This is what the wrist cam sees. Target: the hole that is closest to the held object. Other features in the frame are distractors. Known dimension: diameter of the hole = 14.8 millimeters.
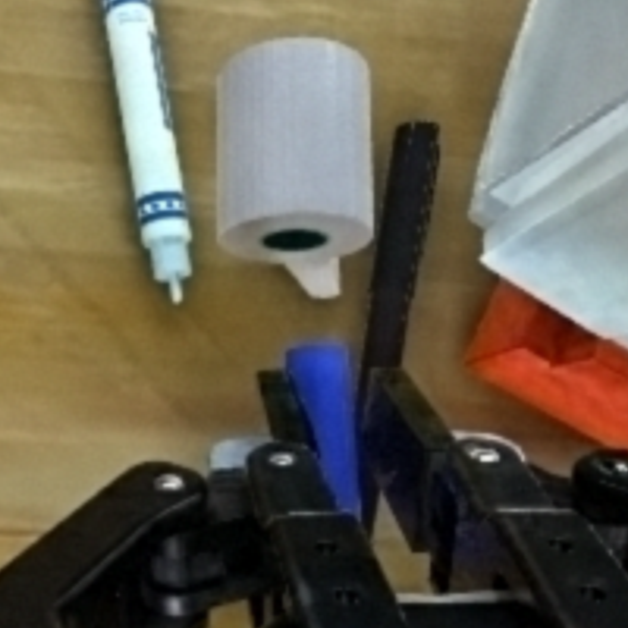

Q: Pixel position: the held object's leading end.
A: (315, 350)
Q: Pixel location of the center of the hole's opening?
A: (294, 240)
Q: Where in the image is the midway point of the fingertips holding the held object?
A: (321, 408)
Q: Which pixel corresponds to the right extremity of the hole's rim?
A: (326, 239)
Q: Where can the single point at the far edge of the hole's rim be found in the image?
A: (294, 250)
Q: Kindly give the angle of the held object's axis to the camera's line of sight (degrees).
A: 78.7
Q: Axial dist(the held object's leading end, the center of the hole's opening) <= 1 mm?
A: no
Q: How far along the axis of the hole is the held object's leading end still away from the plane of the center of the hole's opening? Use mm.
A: 27.5 mm
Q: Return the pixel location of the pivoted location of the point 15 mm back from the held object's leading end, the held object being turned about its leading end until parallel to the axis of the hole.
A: (316, 418)
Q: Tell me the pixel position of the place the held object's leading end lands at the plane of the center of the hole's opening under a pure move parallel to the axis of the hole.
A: (313, 230)
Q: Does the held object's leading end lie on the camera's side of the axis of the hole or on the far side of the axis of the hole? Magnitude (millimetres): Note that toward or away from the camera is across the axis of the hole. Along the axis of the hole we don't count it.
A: Can't tell exactly from this view: probably between 10.0 mm to the camera's side and 0.0 mm. A closer look or another angle would help.
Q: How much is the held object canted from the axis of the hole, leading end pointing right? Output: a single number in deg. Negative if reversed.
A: -3.2
